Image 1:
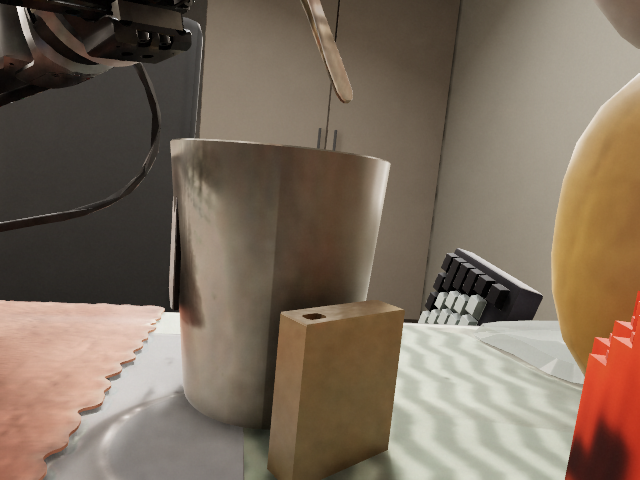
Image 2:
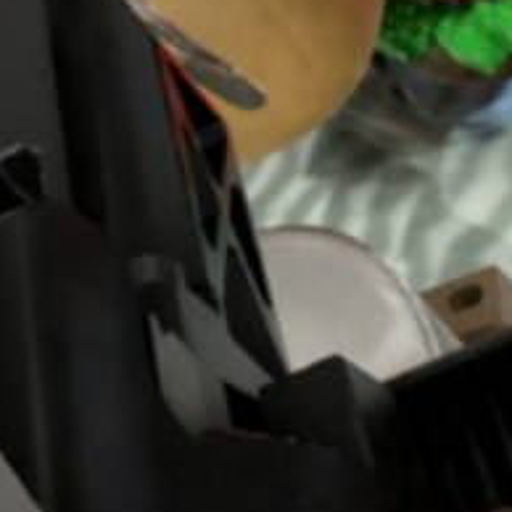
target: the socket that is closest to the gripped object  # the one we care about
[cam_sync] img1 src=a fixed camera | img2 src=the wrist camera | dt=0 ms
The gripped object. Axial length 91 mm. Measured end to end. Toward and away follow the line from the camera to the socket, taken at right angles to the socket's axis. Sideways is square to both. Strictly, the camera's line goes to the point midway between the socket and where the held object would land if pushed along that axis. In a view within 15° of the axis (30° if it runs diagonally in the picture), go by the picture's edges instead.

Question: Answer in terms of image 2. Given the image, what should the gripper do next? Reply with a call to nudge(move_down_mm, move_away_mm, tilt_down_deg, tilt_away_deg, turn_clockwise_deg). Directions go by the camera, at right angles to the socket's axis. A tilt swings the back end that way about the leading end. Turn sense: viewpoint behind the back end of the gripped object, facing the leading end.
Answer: nudge(-0.2, -3.8, -5, 28, 0)
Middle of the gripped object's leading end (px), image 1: (347, 101)
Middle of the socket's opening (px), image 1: (314, 316)
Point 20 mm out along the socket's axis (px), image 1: (320, 253)
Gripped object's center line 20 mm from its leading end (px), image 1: (324, 40)
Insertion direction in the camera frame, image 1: [-0.10, 0.99, 0.13]
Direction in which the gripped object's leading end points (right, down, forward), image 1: [0.33, 0.94, -0.11]
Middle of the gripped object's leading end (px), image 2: (258, 104)
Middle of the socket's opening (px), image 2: (465, 298)
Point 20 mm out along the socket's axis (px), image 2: (411, 246)
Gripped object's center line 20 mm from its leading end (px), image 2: (208, 70)
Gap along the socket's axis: 6.5 cm
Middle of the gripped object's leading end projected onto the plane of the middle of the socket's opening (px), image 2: (455, 289)
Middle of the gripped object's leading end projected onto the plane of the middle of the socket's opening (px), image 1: (325, 318)
